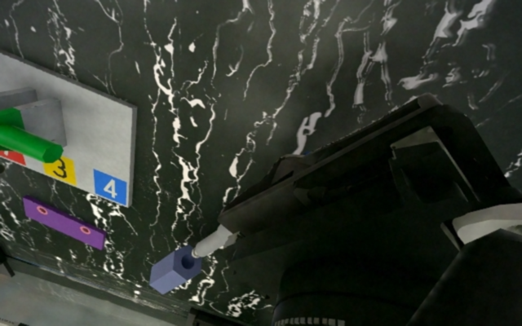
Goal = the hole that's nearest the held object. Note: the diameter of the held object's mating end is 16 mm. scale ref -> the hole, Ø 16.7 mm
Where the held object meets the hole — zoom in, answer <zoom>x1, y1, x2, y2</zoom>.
<zoom>160, 210, 260, 310</zoom>
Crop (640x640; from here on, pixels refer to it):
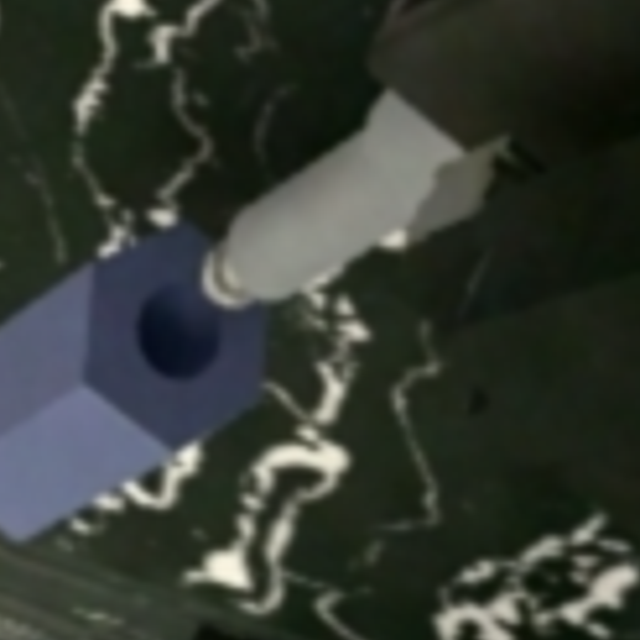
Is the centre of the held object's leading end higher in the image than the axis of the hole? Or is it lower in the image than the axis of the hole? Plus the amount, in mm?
3.3 mm higher
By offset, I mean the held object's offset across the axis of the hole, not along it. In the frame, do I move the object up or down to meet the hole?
down
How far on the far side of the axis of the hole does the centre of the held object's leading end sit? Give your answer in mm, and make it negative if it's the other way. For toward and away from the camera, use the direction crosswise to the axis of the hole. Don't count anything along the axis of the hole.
-0.9
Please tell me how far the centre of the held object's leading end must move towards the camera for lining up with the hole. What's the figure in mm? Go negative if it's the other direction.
-0.9
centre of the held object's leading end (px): (222, 280)
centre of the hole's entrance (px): (179, 330)
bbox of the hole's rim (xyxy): [137, 283, 221, 380]
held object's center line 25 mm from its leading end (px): (305, 228)
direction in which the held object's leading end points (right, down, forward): [-0.69, 0.54, 0.48]
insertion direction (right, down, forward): [-0.70, 0.55, 0.46]
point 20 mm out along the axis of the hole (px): (242, 291)
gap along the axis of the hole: 17.9 mm
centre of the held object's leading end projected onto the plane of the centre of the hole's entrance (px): (167, 316)
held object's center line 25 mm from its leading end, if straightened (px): (306, 226)
